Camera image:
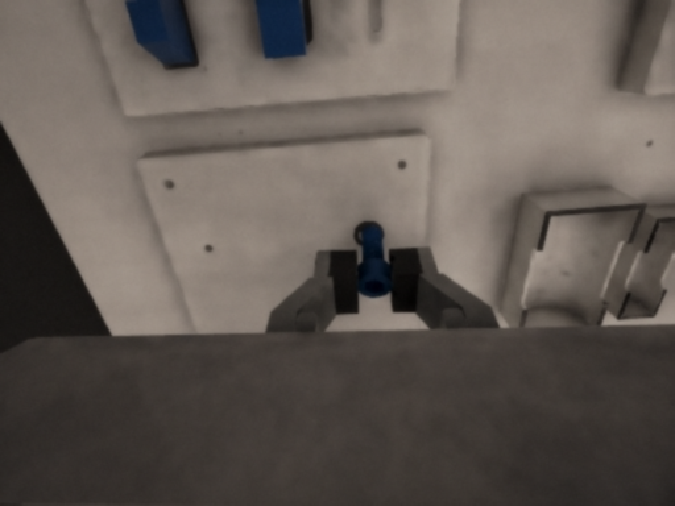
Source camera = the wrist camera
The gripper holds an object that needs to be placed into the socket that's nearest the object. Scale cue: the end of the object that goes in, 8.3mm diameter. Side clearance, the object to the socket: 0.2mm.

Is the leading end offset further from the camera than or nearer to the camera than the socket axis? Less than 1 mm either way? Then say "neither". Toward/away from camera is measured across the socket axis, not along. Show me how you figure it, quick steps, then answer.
Leading end at [371, 232], socket at [368, 234]
Gap along the axis ≈ 5.5 mm
Pushed straight in, it lands at [370, 226]
Its miss has a component of 7.3 px nearer to the camera
Scale that way ≈ 2.1 px/mm
Offset = 7.3 / 2.1 = 3.5 mm
Answer: nearer

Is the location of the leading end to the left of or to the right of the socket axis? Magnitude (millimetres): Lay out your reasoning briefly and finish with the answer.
Leading end at [371, 232], socket at [368, 234]
Gap along the axis ≈ 5.5 mm
Pushed straight in, it lands at [370, 226]
Its miss has a component of 3.1 px to the right
Scale that way ≈ 2.38 px/mm
Offset = 3.1 / 2.38 = 1.3 mm
Answer: right, 1.3 mm

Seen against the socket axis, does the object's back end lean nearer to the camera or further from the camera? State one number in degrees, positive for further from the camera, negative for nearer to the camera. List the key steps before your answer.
If it were straight, the object would be seen about 28° from end-on
It's seen about 41° from end-on
Its back end leans 41 - 28 = 13° further from the camera, so its leading end points nearer to the camera
Answer: 13

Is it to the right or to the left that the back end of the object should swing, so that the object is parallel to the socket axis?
right

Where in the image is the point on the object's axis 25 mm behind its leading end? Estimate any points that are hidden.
[373, 278]

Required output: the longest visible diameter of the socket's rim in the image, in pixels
21 px

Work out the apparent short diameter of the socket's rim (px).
18 px

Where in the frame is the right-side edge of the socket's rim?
[379, 232]

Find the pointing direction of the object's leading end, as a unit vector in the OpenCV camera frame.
[0.03, -0.70, 0.71]
